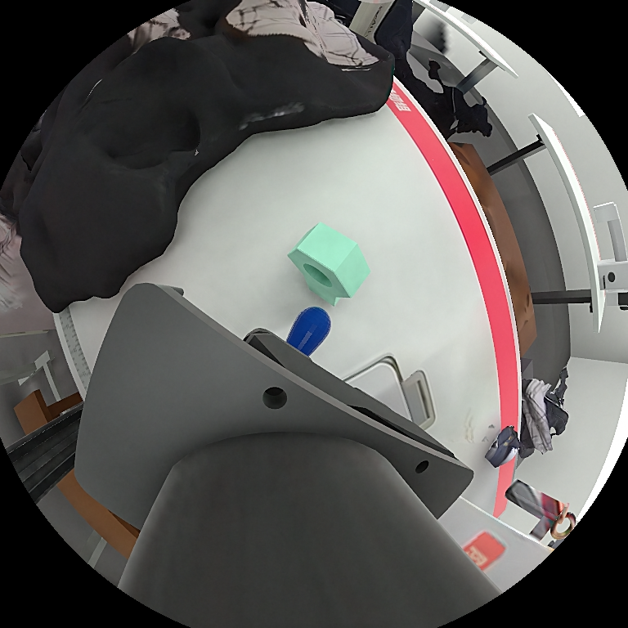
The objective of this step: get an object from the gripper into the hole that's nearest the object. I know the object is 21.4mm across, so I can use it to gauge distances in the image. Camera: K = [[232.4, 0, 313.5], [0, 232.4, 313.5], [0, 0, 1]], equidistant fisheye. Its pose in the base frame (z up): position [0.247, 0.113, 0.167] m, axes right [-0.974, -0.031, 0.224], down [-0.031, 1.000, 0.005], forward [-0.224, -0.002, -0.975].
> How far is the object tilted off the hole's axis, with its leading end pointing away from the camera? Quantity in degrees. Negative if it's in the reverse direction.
1

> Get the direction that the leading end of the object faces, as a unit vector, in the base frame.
[-0.53, -0.85, -0.02]

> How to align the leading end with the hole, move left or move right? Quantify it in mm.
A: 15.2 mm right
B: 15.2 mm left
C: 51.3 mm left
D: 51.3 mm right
B

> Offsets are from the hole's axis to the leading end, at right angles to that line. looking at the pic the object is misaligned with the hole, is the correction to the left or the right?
to the left

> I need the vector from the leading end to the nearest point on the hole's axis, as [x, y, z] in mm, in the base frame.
[11.7, -8.6, -5.7]

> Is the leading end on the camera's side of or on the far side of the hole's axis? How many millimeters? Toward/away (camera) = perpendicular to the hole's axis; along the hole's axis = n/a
Can't tell exactly from this view: somewhere between 9.0 mm to the camera's side and 1.0 mm to the far side. I'd look again from closer, or from another side.

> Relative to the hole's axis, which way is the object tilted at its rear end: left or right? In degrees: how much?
right, 5 deg

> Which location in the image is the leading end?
(322, 309)

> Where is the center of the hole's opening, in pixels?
(317, 275)

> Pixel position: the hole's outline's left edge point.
(303, 264)

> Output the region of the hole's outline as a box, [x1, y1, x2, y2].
[303, 263, 332, 287]

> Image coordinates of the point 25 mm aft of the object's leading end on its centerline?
(300, 344)

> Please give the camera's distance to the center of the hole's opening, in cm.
14.6 cm

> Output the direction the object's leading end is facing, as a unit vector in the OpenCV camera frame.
[0.54, -0.83, 0.14]

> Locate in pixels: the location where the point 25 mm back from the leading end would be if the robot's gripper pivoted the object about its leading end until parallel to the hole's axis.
(297, 342)
